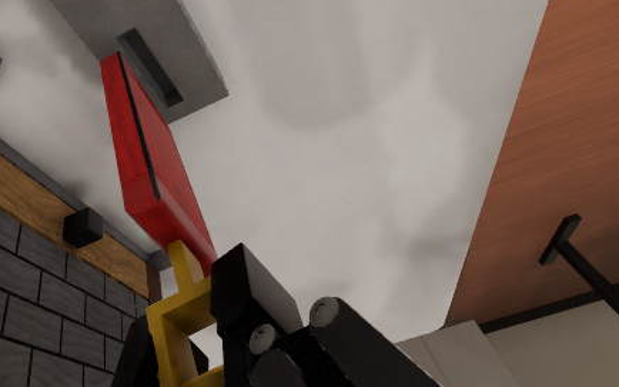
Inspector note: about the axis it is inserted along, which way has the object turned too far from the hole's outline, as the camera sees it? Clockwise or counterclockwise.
clockwise
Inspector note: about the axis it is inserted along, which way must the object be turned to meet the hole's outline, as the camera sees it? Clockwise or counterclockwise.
counterclockwise
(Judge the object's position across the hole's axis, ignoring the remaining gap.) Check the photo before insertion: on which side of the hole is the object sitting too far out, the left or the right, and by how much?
The left, 7.3 mm
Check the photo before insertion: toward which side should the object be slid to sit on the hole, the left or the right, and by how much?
The right, 7.3 mm
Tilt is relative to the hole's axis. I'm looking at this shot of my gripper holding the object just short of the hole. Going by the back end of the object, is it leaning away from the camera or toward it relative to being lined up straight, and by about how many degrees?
Toward the camera, 5°
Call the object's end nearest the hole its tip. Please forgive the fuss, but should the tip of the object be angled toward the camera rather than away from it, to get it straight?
Yes
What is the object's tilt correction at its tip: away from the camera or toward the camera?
The tip needs 5° toward the camera.
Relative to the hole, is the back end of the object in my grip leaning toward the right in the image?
Yes
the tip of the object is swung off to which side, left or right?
left
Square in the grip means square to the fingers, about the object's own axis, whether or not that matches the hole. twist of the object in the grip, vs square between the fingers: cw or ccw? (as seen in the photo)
cw
